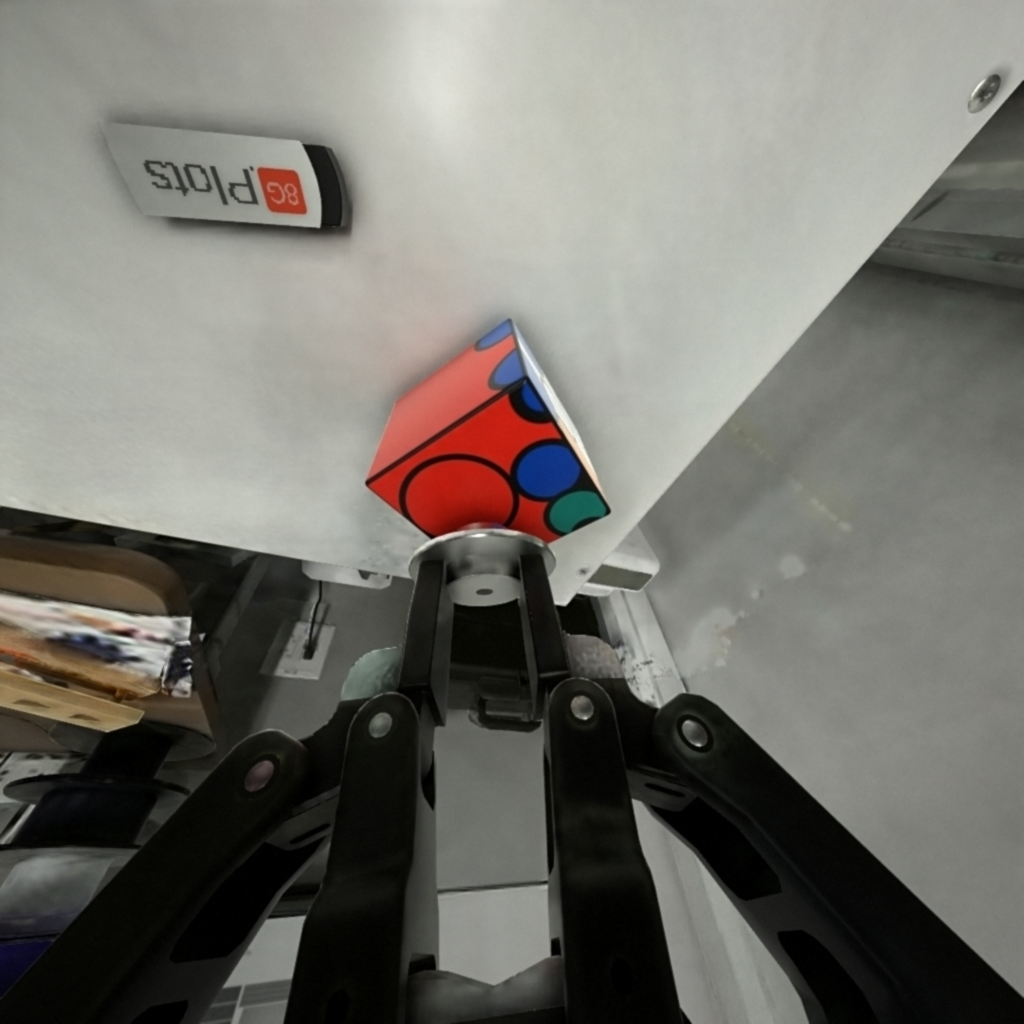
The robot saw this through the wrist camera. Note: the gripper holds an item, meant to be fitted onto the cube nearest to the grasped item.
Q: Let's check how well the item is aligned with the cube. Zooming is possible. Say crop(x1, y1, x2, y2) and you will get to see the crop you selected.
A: crop(220, 310, 670, 760)
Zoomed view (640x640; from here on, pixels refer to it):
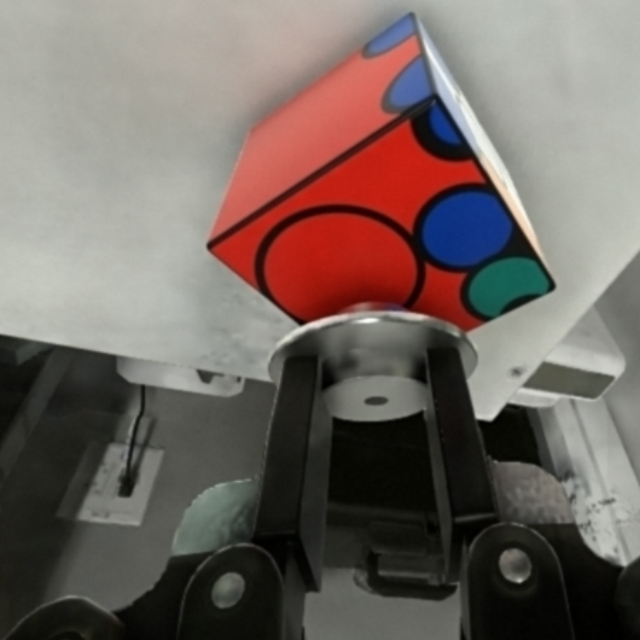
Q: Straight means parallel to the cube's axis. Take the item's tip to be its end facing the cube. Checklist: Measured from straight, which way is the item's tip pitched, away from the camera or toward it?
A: The tip is pitched 14° toward the camera.
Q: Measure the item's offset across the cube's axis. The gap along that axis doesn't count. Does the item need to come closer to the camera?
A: Yes.
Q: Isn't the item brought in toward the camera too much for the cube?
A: No
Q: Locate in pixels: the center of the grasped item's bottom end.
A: (373, 324)
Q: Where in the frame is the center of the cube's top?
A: (393, 271)
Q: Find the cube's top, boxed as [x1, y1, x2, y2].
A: [201, 93, 559, 383]
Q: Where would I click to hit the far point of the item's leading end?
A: (375, 345)
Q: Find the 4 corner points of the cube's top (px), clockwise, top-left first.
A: (201, 249), (437, 93), (559, 291), (366, 383)
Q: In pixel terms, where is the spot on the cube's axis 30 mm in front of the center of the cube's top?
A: (401, 381)
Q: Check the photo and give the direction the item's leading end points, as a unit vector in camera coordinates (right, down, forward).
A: [-0.08, -0.83, 0.56]
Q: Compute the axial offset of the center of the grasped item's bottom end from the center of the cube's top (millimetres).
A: 5.2 mm
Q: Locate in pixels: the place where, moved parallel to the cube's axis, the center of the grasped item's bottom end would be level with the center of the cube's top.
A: (373, 308)
